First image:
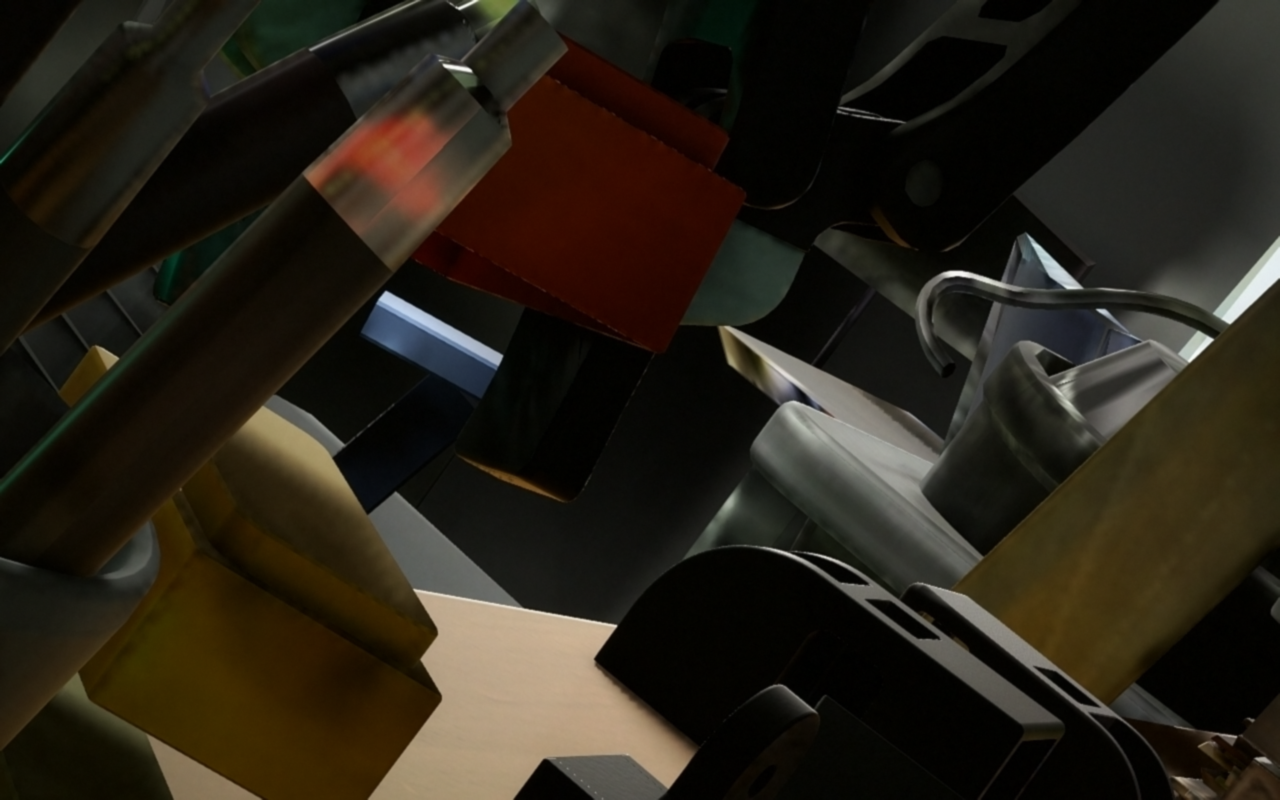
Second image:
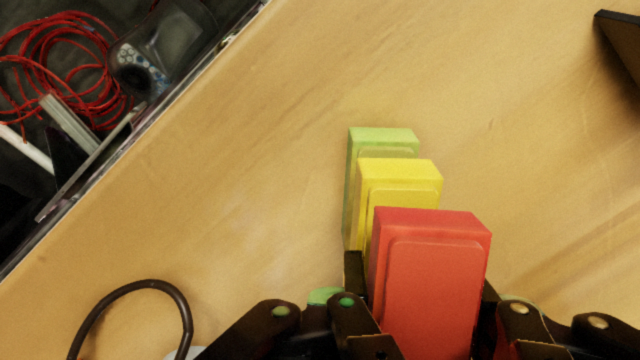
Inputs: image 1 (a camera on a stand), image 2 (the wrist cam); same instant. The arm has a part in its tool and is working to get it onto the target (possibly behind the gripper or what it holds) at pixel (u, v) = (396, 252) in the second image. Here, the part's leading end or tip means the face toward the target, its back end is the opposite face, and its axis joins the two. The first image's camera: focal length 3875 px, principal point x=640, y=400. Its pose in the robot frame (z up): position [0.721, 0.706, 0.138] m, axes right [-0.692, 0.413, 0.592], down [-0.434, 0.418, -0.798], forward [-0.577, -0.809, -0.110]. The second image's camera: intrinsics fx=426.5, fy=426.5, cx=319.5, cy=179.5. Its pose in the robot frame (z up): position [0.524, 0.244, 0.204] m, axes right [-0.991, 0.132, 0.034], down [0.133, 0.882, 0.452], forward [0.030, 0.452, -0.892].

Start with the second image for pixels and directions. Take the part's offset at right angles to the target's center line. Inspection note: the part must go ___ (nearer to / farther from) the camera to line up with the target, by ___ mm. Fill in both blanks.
Farther from, 3 mm

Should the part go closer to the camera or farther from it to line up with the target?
Farther

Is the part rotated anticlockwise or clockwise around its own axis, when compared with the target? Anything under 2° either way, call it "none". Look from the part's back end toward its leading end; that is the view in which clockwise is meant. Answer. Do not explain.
none

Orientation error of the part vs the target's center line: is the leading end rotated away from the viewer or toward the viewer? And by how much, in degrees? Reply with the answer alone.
13° away

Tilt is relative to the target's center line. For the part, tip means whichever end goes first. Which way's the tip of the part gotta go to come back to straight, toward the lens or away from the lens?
Toward
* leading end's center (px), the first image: x=432, y=250
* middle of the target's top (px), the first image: x=285, y=476
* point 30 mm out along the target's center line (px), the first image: x=447, y=254
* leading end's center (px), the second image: x=412, y=295
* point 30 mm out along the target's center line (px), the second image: x=412, y=304
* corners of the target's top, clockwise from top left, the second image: x=369, y=188, x=440, y=189, x=418, y=306, x=357, y=306
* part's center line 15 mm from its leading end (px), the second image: x=420, y=319
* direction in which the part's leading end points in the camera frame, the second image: [0.03, -0.25, 0.97]
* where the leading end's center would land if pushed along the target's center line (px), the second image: x=396, y=245
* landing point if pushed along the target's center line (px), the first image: x=276, y=464

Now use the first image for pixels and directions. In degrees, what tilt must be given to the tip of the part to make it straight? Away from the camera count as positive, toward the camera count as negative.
+10°
